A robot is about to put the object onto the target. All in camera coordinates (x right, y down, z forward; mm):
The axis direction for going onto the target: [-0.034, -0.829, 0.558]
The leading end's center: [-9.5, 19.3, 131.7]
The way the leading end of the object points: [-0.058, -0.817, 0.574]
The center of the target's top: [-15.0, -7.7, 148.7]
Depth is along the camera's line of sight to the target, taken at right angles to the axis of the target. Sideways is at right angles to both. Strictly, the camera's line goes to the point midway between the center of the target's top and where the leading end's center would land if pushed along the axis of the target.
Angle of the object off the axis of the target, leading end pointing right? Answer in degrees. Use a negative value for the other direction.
-1.3

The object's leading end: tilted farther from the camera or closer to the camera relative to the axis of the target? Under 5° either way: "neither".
neither

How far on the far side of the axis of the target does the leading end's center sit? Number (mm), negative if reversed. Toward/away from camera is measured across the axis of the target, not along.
0.7

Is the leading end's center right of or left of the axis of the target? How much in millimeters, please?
4.5 mm right
